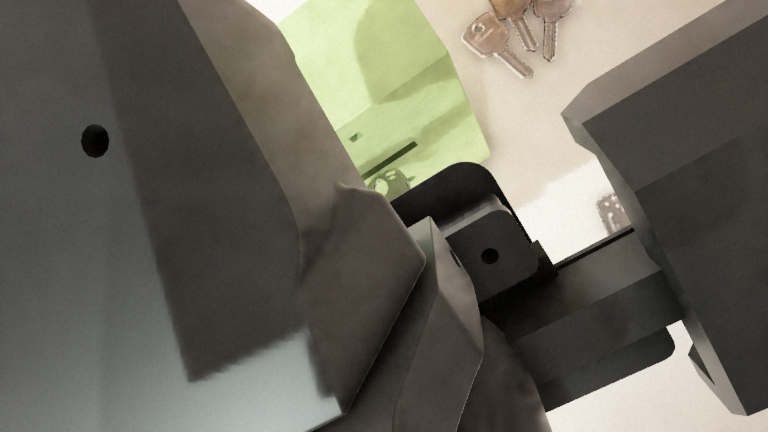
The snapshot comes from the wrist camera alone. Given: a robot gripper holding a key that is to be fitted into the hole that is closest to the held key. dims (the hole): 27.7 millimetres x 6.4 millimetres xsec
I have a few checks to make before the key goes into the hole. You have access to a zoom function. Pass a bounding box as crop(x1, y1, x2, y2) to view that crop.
crop(310, 100, 470, 260)
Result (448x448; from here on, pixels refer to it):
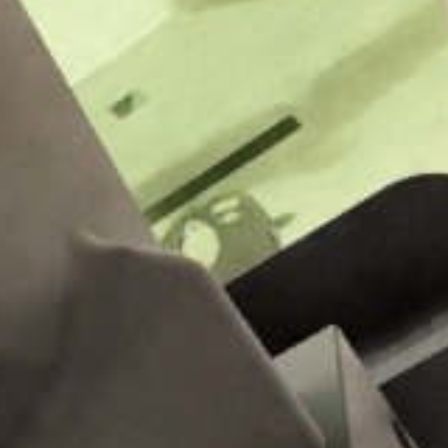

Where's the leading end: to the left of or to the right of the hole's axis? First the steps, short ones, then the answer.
Leading end at [181, 216], hole at [216, 173]
Gap along the axis ≈ 5.0 mm
Pushed straight in, it lands at [165, 187]
Its miss has a component of 51.3 px to the left
Scale that way ≈ 7.04 px/mm
Offset = 51.3 / 7.04 = 7.3 mm
=> Left

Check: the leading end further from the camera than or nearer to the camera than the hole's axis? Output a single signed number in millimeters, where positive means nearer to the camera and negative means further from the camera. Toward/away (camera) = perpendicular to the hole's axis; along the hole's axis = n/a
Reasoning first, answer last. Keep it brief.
Leading end at [181, 216], hole at [216, 173]
Gap along the axis ≈ 5.0 mm
Pushed straight in, it lands at [165, 187]
Its miss has a component of 13.4 px nearer to the camera
Scale that way ≈ 2.67 px/mm
Offset = 13.4 / 2.67 = 5.0 mm
=> 5.0

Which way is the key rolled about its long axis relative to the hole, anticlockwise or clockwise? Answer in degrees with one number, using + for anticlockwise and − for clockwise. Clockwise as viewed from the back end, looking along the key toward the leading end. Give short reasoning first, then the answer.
Across its leading end, its midline runs from [140, 249] to [224, 183]
Matched to the hole, that would run from [132, 246] to [231, 186]
So it's rolled about 15° anticlockwise
=> 15

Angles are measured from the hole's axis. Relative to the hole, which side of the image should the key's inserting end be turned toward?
Left

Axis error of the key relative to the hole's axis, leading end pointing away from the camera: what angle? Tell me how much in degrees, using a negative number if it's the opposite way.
2

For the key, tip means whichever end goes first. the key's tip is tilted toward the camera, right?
no
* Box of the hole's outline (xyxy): [129, 113, 303, 230]
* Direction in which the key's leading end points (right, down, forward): [-0.42, -0.85, 0.31]
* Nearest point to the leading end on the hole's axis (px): [232, 202]
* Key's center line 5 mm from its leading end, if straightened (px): [198, 246]
